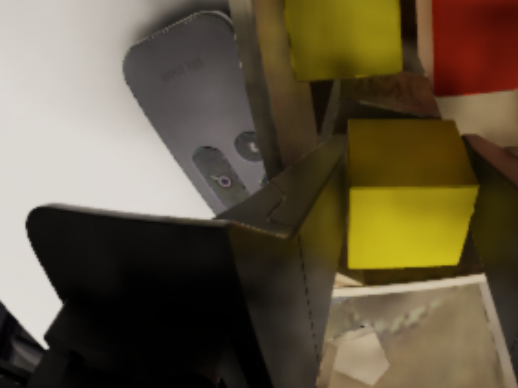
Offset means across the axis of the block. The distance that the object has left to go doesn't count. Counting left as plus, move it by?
5.0 mm
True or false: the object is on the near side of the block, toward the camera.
False
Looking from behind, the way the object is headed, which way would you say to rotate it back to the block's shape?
Clockwise.
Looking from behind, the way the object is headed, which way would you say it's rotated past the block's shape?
Counterclockwise.
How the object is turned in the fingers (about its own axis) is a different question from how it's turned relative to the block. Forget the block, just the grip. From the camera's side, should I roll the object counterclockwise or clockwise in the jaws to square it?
counterclockwise
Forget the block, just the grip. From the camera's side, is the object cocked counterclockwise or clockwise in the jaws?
clockwise
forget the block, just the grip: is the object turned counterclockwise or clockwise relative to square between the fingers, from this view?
clockwise
